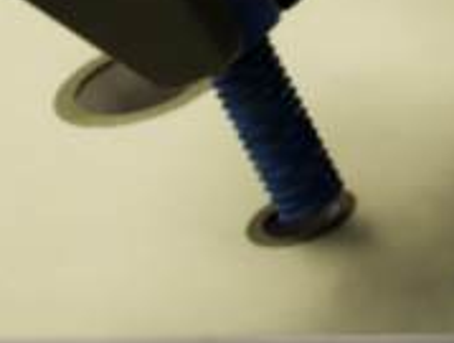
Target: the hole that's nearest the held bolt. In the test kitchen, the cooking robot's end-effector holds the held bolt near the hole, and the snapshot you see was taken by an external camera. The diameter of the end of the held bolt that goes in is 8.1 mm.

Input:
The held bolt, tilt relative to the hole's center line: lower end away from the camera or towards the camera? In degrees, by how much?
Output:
10.7° towards

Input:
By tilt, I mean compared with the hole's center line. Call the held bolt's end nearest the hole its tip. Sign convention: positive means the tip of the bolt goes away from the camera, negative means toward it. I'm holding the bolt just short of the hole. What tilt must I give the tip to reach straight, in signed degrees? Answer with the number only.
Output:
10.7

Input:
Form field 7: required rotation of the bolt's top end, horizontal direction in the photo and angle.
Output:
Right, 8.3°

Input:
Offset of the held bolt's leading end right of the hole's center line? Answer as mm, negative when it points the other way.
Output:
1.7

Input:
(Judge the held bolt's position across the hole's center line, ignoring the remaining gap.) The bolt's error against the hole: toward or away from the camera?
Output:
Toward

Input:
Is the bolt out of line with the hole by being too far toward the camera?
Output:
Yes
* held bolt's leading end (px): (313, 204)
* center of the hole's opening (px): (300, 216)
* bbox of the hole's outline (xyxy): [262, 195, 339, 238]
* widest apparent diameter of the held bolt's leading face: 74 px
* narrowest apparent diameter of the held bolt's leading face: 20 px
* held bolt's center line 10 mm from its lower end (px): (272, 124)
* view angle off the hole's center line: 63.7°
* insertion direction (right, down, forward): [0.27, 0.86, 0.44]
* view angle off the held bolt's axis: 74.6°
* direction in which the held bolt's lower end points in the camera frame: [0.43, 0.86, 0.27]
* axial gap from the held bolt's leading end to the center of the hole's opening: 2.8 mm
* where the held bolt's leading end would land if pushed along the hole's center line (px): (320, 226)
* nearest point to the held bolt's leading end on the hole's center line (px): (293, 194)
